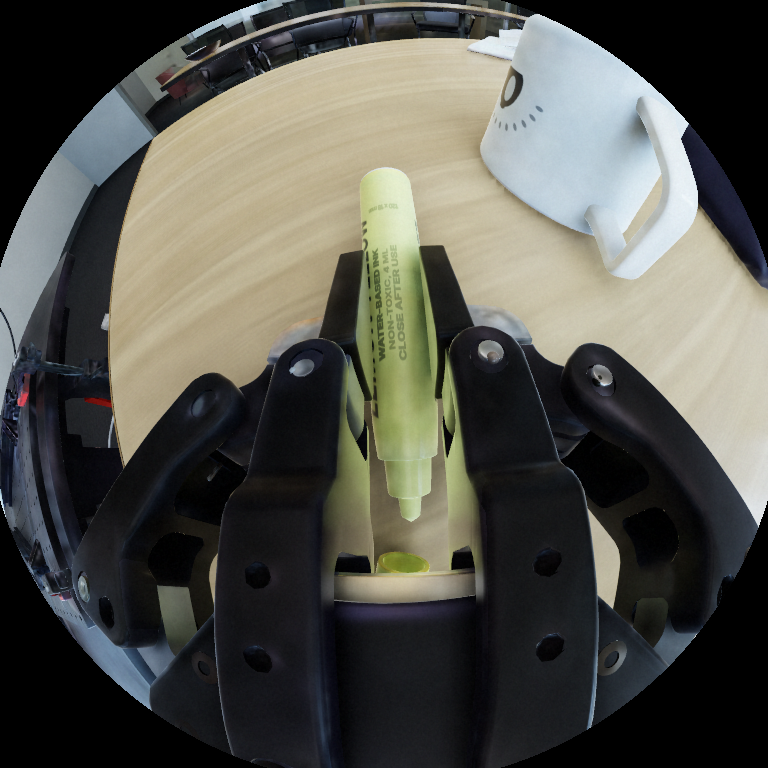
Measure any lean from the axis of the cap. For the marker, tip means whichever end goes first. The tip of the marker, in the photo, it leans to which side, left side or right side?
right

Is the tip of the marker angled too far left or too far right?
Too far right

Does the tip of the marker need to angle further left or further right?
Further left

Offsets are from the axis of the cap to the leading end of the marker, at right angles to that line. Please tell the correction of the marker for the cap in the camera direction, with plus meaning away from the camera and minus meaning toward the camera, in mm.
+3.3 mm

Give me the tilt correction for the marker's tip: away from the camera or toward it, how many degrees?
Toward the camera, 4°

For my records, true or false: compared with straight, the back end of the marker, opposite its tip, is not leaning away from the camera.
True
